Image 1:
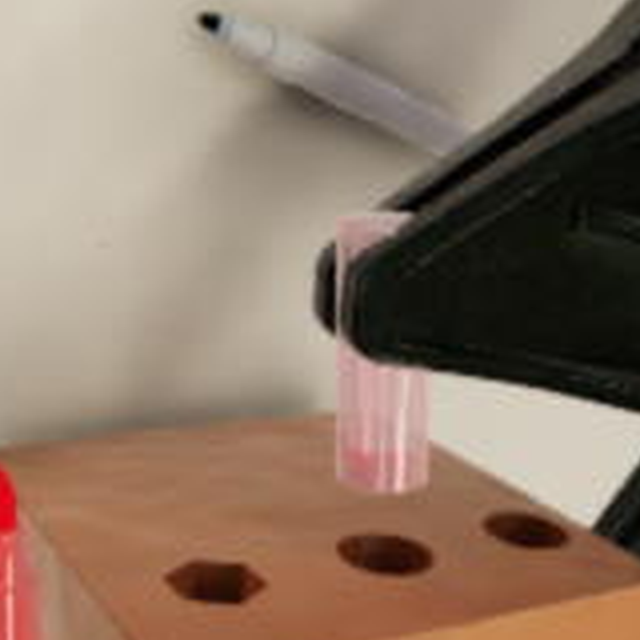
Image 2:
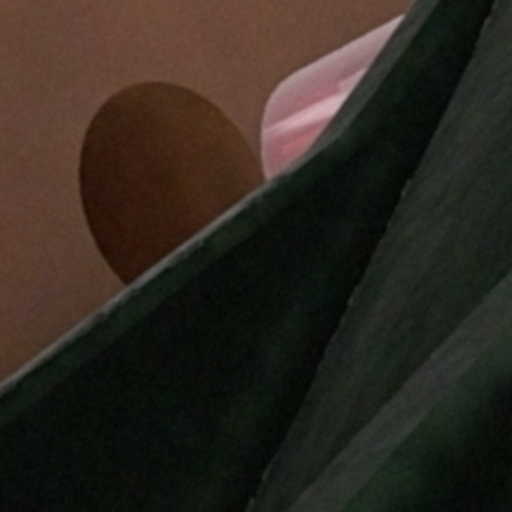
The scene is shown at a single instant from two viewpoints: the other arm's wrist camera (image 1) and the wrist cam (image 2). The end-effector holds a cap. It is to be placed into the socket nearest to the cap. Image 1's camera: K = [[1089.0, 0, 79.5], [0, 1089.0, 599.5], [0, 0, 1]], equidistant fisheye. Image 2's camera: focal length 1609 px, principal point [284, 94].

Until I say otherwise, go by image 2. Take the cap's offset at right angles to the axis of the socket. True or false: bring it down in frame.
False

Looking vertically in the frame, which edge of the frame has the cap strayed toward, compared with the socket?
The bottom edge

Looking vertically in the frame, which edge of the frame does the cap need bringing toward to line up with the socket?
The top edge

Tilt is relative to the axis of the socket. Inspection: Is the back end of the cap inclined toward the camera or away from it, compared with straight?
The back end is inclined 4° away from the camera.

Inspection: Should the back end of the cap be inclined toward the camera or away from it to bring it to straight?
The back end should be inclined 4° toward the camera.

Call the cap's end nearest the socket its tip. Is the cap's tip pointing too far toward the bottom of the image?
Yes

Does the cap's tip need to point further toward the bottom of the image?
No

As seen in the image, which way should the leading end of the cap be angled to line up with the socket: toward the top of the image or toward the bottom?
top

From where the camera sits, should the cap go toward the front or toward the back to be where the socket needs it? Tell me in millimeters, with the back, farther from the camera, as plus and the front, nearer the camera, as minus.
-2.6 mm
